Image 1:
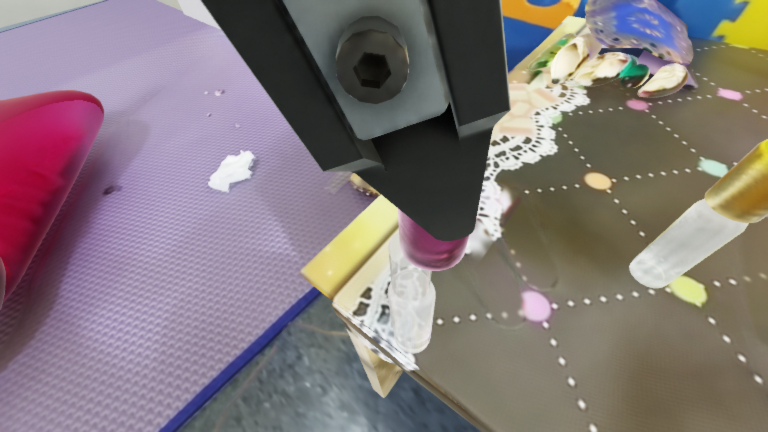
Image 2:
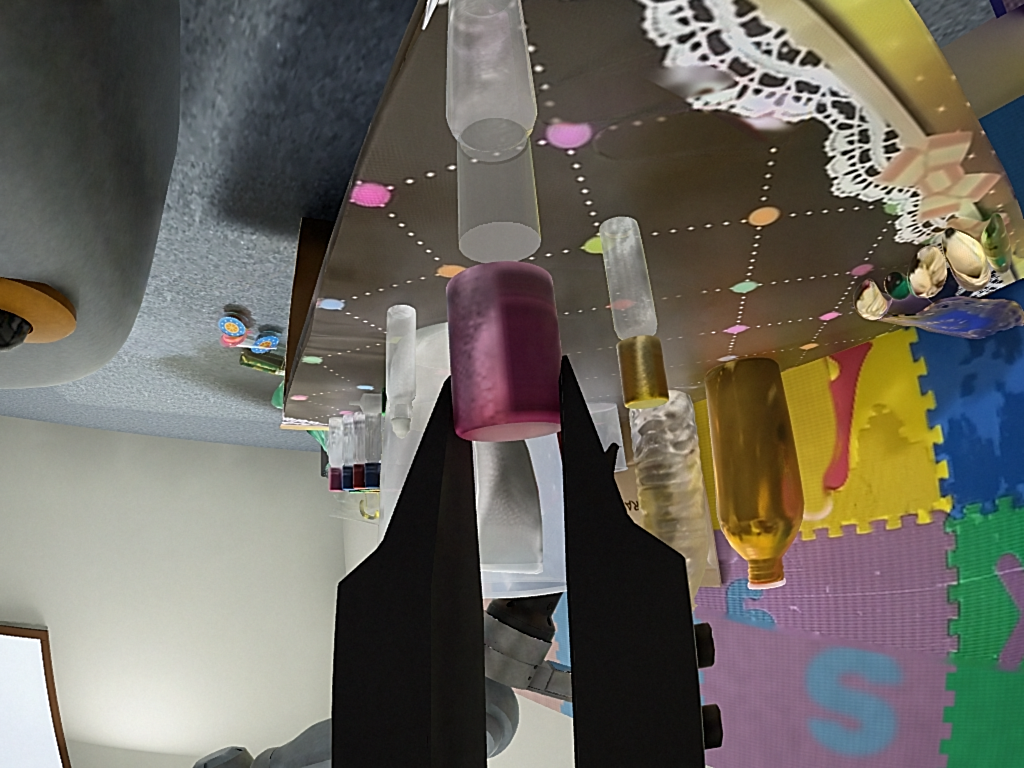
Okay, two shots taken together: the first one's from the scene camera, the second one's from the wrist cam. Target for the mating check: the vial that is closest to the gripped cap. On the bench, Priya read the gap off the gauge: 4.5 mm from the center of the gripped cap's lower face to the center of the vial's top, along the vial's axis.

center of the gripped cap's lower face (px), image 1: (432, 242)
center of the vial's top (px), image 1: (411, 247)
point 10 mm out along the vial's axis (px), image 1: (411, 225)
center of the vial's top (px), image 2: (499, 244)
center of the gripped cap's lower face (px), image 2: (499, 286)
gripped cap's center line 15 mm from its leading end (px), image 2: (507, 376)
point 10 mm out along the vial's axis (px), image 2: (503, 303)
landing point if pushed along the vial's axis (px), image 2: (497, 261)
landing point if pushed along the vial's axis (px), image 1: (431, 251)
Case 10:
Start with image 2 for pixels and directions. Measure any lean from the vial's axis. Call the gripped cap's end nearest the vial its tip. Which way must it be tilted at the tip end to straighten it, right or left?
right
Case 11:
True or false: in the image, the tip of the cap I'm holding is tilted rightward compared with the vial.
False
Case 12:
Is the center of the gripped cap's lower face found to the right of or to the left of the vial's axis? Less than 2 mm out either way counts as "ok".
ok
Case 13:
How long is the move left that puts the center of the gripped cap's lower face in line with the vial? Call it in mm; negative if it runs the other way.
0
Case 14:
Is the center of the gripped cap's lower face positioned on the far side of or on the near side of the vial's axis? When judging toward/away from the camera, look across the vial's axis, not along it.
far side
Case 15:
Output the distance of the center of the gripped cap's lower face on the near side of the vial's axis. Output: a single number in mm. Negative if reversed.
-5
